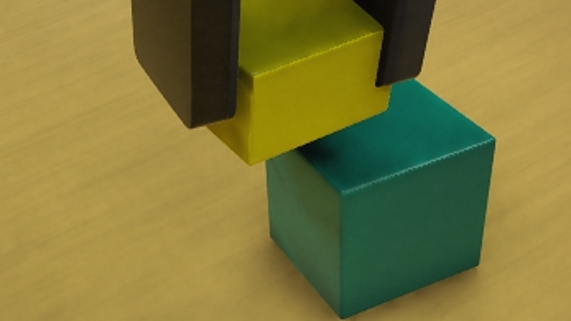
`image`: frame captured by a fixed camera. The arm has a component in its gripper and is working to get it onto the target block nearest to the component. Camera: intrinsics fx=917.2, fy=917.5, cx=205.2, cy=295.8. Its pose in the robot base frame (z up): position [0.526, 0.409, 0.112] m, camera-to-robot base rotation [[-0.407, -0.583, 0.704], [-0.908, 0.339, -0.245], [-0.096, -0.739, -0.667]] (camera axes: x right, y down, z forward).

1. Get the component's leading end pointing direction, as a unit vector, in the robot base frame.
[0.10, 0.06, -0.99]
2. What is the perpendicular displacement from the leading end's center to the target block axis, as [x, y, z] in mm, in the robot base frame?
[0.8, -19.7, 0.0]
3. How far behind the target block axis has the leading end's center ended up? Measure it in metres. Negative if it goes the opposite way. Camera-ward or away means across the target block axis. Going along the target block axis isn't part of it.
-0.0103
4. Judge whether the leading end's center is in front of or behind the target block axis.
In front
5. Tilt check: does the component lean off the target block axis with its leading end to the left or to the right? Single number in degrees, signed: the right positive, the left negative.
-6
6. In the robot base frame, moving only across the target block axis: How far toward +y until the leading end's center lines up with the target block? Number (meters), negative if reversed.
-0.0197
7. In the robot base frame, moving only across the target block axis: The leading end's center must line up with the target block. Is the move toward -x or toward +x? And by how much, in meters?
0.0008 m +x
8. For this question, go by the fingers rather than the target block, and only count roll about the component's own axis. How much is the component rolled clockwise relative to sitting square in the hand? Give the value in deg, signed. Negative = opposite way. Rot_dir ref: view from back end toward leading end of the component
-9
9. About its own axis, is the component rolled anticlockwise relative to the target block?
Yes
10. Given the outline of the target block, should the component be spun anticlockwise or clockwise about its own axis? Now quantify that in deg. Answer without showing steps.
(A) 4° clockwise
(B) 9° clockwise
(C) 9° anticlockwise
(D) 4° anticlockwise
B
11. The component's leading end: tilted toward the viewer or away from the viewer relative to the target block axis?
Away
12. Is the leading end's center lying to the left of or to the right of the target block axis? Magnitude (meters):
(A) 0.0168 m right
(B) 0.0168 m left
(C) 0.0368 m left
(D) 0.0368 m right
B
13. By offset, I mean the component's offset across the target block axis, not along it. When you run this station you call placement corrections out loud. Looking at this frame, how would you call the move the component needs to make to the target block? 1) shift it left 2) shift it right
2
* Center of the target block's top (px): (375, 126)
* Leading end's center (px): (269, 96)
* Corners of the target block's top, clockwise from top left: (259, 115), (403, 68), (499, 138), (341, 195)
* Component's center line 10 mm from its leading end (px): (272, 38)
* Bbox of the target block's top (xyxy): [259, 68, 499, 195]
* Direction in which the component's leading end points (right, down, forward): [0.00, 0.70, 0.72]
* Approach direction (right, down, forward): [0.10, 0.74, 0.67]
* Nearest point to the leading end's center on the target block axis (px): (377, 59)
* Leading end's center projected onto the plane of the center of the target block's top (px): (272, 163)
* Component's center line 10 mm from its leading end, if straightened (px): (265, 36)
